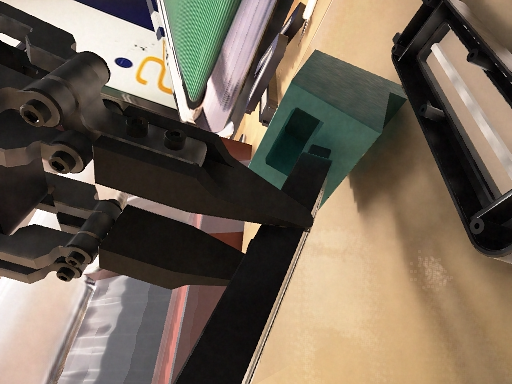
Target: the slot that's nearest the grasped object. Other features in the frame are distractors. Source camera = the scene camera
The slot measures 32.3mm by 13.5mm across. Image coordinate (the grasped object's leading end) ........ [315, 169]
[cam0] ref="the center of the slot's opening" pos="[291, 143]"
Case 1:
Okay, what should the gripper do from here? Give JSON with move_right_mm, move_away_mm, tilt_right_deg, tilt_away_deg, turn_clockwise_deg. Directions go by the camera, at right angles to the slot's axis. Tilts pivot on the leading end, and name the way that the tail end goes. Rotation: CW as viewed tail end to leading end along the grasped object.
{"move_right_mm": -13.9, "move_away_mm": -4.9, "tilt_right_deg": 1, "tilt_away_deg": 1, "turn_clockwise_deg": 17}
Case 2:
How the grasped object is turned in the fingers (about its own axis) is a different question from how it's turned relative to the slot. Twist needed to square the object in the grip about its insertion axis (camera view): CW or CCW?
CW
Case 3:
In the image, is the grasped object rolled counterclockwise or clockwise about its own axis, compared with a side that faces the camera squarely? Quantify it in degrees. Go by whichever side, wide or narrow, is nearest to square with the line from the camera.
Counterclockwise, 8 degrees
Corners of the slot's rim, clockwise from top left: [294, 105], [324, 122], [289, 177], [263, 162]
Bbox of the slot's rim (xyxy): [263, 105, 324, 177]
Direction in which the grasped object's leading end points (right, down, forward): [0.37, -0.58, 0.73]
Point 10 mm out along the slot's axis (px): [284, 156]
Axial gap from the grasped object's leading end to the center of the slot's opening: 2.6 mm
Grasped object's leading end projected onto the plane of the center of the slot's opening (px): [316, 166]
